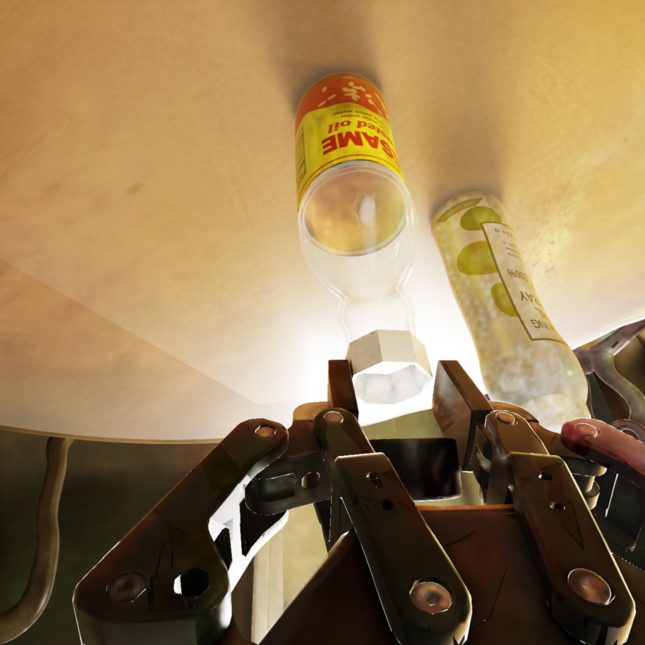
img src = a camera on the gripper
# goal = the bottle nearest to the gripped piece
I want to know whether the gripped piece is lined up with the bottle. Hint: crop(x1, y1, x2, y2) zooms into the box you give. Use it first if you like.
crop(320, 320, 510, 510)
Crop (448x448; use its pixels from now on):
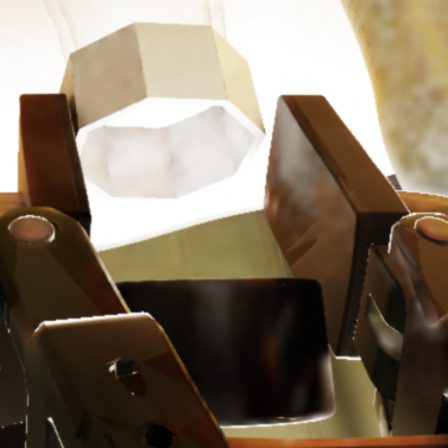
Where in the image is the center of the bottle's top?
(164, 153)
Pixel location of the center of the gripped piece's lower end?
(189, 282)
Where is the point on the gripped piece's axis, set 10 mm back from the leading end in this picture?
(194, 358)
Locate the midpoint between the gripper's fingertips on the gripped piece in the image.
(162, 155)
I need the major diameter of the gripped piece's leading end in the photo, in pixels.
259
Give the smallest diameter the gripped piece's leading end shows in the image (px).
9
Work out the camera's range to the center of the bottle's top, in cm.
16.7 cm
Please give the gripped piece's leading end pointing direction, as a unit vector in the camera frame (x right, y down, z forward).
[-0.02, -0.96, 0.28]
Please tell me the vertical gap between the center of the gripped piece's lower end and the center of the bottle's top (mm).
21
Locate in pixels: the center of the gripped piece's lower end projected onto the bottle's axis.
(187, 282)
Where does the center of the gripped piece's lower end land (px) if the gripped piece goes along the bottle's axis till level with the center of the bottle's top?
(165, 153)
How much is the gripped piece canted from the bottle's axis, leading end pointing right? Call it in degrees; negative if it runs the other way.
6
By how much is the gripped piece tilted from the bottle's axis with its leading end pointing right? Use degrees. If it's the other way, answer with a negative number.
6
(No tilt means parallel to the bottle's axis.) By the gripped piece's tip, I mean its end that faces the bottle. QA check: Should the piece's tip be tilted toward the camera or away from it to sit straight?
The tip should be tilted 24° away from the camera.
